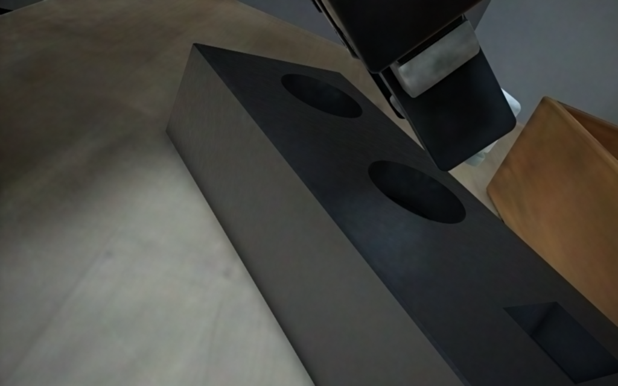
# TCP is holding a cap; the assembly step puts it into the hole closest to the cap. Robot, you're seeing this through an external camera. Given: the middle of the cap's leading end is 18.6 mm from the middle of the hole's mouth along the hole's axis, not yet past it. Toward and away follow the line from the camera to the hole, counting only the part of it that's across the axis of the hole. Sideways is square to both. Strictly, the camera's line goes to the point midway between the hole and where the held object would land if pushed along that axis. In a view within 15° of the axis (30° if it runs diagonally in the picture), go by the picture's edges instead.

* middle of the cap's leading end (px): (433,131)
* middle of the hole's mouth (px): (417,190)
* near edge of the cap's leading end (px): (430,140)
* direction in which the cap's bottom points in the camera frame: [-0.57, 0.75, 0.33]
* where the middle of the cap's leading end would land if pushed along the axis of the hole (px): (403,187)

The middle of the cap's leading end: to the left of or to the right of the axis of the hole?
left

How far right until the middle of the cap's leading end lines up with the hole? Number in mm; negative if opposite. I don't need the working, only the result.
3.9

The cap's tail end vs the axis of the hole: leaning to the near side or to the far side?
far side

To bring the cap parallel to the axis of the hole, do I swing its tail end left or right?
left

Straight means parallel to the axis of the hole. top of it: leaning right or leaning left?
right

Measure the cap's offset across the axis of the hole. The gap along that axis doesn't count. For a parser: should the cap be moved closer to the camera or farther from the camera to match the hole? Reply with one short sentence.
It should be moved farther from the camera.

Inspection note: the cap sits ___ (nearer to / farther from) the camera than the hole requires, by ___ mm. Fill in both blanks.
Nearer to, 3.1 mm
